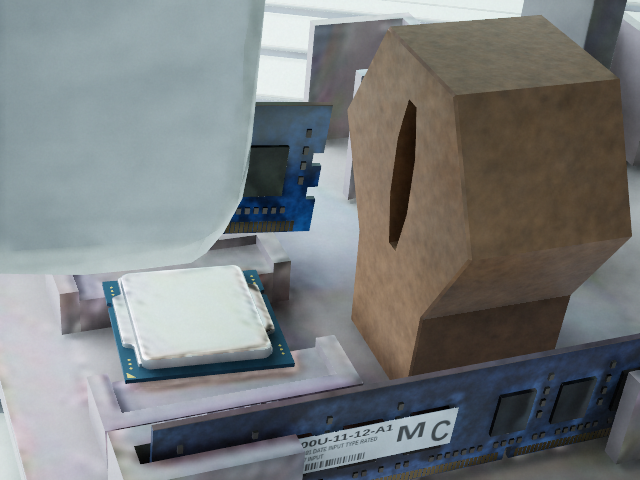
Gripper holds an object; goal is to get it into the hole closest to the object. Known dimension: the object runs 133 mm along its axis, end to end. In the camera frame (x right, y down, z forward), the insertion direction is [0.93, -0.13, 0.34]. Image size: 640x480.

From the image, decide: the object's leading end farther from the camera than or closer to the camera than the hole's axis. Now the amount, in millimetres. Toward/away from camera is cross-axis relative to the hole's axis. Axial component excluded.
Closer, 2.6 mm

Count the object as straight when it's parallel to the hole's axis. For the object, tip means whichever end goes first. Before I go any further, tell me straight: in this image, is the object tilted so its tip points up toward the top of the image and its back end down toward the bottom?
No

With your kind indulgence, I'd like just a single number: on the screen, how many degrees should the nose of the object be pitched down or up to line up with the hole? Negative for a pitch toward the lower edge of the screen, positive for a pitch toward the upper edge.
+6°
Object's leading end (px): [319, 168]
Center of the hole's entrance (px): [402, 177]
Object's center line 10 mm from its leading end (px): [273, 169]
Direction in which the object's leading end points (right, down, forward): [0.94, -0.03, 0.34]
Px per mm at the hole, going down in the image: 4.7

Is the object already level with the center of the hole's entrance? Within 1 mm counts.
No
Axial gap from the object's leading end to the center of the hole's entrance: 19.5 mm
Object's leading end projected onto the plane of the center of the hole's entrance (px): [404, 158]
